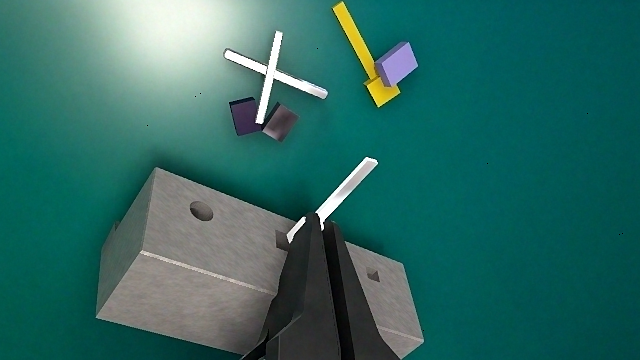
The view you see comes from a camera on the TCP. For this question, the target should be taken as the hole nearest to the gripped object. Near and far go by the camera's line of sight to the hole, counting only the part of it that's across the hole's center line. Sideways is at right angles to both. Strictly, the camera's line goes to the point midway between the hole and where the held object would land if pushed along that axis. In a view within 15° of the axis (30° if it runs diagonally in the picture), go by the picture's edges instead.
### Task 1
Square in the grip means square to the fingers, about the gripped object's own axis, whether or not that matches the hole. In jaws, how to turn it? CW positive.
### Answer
+13°
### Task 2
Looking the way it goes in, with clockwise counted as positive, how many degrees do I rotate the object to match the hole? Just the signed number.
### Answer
+14
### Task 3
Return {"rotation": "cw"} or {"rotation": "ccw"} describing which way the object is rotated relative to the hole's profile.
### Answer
{"rotation": "ccw"}
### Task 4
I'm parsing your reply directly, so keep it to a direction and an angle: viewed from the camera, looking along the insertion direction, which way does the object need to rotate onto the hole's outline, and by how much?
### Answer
clockwise 14°
